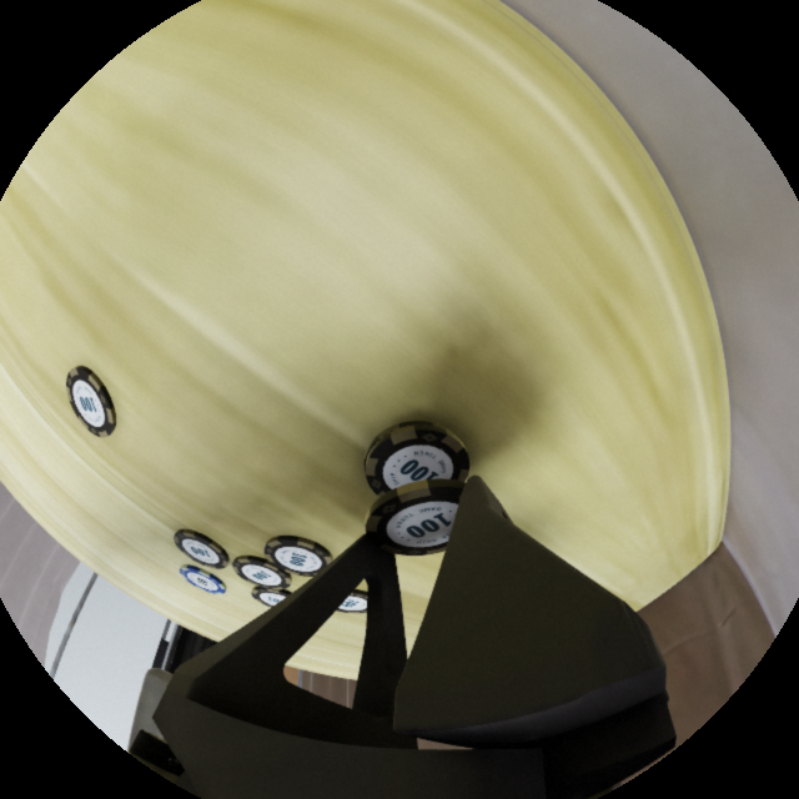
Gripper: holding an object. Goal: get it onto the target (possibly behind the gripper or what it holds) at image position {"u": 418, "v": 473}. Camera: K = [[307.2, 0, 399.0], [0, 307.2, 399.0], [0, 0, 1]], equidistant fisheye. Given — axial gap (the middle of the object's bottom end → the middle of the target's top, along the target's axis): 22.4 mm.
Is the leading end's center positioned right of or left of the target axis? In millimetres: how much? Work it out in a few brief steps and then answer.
Leading end at (426, 518), target at (418, 473)
Gap along the axis ≈ 22.4 mm
Pushed straight on, it lands at (420, 473)
Its miss has a component of 2.3 px right
Scale that way ≈ 2.63 px/mm
Offset = 2.3 / 2.63 = 0.9 mm
Answer: 0.9 mm right
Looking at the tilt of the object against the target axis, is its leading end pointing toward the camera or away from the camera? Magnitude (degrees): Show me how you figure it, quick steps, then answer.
If it were straight, the object would be seen about 52° from end-on
It's seen about 56° from end-on
Its back end leans 56 - 52 = 4° away from the camera, so its leading end points toward the camera
Answer: 4° toward
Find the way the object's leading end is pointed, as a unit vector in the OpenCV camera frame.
[-0.09, -0.54, 0.83]
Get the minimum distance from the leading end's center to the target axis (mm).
1.0
